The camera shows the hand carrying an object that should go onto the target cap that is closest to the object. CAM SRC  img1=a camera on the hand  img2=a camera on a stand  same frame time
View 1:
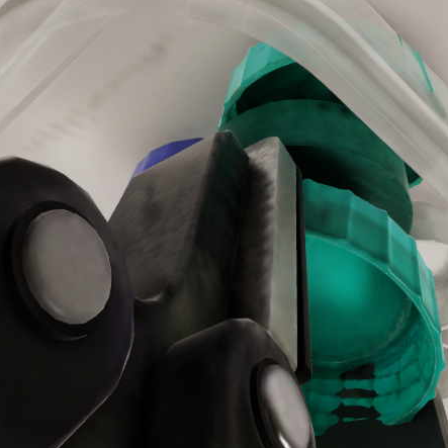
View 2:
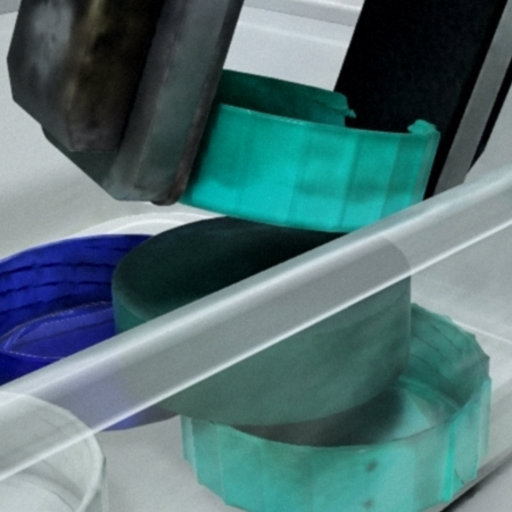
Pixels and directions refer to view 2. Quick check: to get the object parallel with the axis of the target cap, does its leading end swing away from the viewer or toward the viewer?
Away
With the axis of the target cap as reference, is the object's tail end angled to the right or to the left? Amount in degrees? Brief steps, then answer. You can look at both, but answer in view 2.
Leading end at [256, 190]
10 mm back along its center line: [272, 110]
If it were straight, that would be at [254, 112]
The difference has a component of 18.2 px to the right
At about 8.35 px/mm, that's 18.2 / 8.35 = 2.2 mm
Its tail end leans asin(2.2 / 10) = 13° that way, so its leading end points to the left
Answer: 13° right
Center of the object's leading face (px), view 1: [303, 278]
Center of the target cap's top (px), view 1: [302, 222]
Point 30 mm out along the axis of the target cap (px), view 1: [303, 411]
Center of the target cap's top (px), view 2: [262, 269]
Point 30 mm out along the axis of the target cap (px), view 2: [254, 35]
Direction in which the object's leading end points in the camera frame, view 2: [-0.20, 0.95, 0.22]
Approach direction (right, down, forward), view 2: [0.00, 0.91, 0.41]
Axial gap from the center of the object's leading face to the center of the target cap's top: 10.7 mm
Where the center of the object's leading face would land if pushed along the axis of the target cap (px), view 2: [259, 269]
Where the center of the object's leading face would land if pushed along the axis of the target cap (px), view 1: [302, 223]
